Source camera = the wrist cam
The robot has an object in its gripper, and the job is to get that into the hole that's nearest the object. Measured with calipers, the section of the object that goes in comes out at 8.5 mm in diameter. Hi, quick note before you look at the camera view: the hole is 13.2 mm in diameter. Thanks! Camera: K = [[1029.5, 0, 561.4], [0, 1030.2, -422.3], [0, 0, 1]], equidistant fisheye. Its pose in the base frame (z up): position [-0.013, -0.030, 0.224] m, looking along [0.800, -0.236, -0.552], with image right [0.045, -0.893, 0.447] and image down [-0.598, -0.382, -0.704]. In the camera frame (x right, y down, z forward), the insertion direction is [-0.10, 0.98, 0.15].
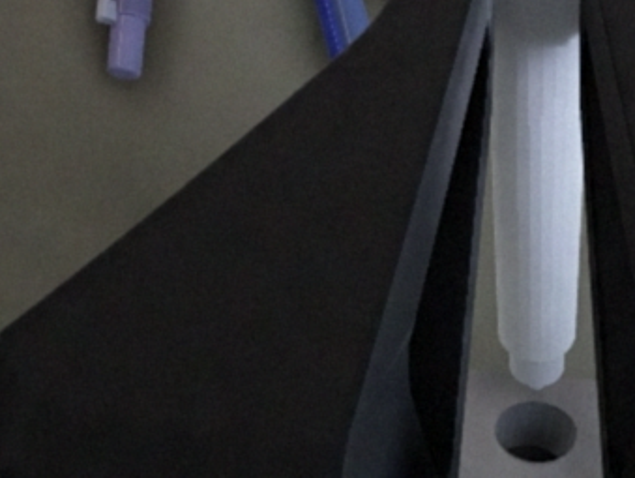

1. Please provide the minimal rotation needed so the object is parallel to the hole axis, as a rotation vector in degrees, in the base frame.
[4, 4, -4]
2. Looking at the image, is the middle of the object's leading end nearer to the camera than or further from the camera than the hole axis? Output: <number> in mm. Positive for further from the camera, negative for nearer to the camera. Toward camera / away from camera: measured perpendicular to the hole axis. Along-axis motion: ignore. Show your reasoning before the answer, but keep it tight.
Leading end at (536, 386), hole at (535, 431)
Gap along the axis ≈ 1.4 mm
Pushed straight in, it lands at (536, 390)
Its miss has a component of 40.4 px further from the camera
Scale that way ≈ 4.5 px/mm
Offset = 40.4 / 4.5 = 9.0 mm
So: 9.0
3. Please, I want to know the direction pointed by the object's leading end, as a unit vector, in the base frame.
[-0.38, -0.41, -0.83]
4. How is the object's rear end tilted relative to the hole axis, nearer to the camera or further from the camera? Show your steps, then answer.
Leading end at (536, 386)
50 mm back along its center line: (537, 208)
If it were straight, that would be at (569, 185)
The difference has a component of 25.5 px nearer to the camera
At about 4.69 px/mm, that's 25.5 / 4.69 = 5.4 mm
Its rear end leans asin(5.4 / 50) = 6° that way, so its leading end points further from the camera
So: Nearer
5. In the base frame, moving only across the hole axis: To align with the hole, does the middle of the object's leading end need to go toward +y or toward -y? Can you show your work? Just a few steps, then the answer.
Move to the right ≈ 1.1 mm, along [-0.10, -0.91, 0.41]
Move further from the camera ≈ -9.0 mm, along [0.88, -0.28, -0.39]
y: 1.1 × -0.91 + -9.0 × -0.28 = 1.5 mm
So: +y
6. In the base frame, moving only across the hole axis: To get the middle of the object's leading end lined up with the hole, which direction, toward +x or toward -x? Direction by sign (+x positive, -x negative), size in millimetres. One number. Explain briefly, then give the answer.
Move to the right ≈ 1.1 mm, along [-0.10, -0.91, 0.41]
Move further from the camera ≈ -9.0 mm, along [0.88, -0.28, -0.39]
x: 1.1 × -0.1 + -9.0 × 0.88 = -8.0 mm
So: -8.0
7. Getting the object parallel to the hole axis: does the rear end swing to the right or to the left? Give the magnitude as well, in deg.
Right, 4°
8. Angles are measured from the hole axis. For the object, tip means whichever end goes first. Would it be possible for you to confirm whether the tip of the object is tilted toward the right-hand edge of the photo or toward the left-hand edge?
It is tilted toward the right-hand edge.
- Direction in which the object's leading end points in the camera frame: [-0.02, 0.97, 0.25]
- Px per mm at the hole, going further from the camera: 4.6
